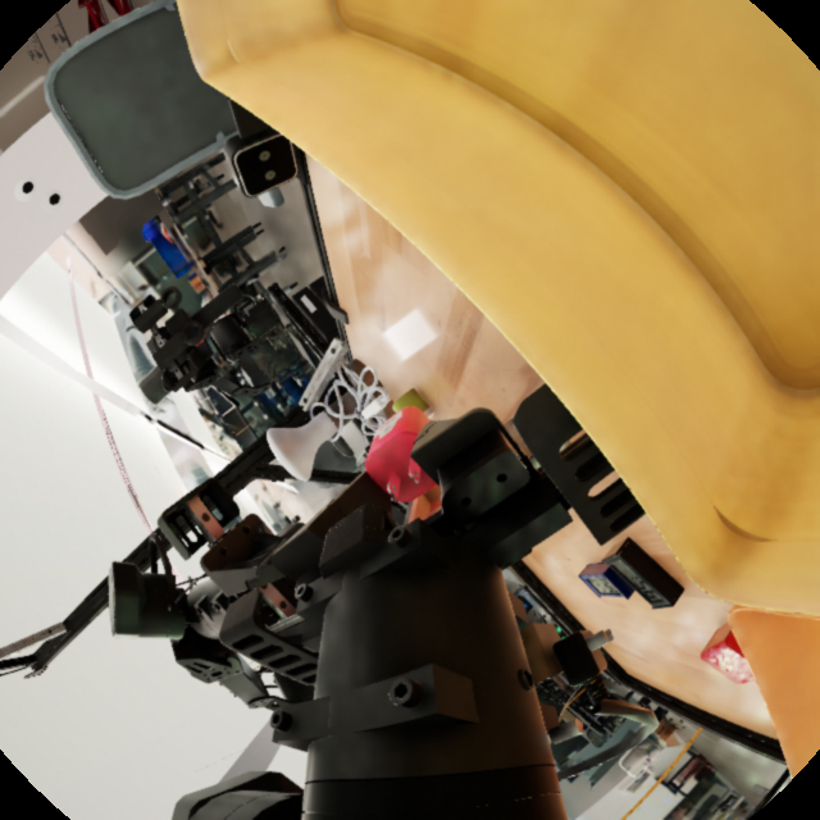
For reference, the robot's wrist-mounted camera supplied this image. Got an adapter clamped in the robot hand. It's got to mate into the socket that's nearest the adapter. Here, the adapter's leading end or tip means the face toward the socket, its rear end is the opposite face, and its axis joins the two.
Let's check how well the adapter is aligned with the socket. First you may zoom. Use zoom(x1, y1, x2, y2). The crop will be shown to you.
zoom(340, 380, 490, 530)
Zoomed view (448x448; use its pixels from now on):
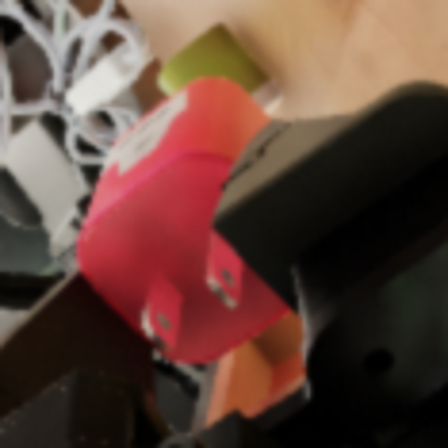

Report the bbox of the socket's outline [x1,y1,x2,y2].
[219, 236, 387, 425]

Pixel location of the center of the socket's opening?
(305, 325)

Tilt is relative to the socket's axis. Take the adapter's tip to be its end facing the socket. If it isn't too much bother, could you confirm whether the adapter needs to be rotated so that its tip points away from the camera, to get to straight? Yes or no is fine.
No

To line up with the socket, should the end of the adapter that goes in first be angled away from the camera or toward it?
toward

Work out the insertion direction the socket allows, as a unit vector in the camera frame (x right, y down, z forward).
[0.60, 0.79, 0.12]

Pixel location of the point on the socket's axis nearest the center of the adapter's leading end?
(270, 281)

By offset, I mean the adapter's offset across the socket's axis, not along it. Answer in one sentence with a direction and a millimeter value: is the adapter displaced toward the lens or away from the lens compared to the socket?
It is displaced 4.5 mm away from the lens.

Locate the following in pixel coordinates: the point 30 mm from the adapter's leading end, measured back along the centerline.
(153, 160)

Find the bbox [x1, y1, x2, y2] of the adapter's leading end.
[205, 196, 320, 371]

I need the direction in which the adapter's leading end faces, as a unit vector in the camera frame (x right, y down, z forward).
[0.65, 0.73, 0.22]

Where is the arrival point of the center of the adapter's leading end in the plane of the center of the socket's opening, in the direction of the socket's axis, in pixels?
(297, 321)

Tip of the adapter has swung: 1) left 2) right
2

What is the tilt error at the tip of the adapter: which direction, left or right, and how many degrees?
Right, 4°

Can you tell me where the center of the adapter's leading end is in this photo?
(262, 278)

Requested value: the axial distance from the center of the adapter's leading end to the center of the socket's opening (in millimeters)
10.6 mm
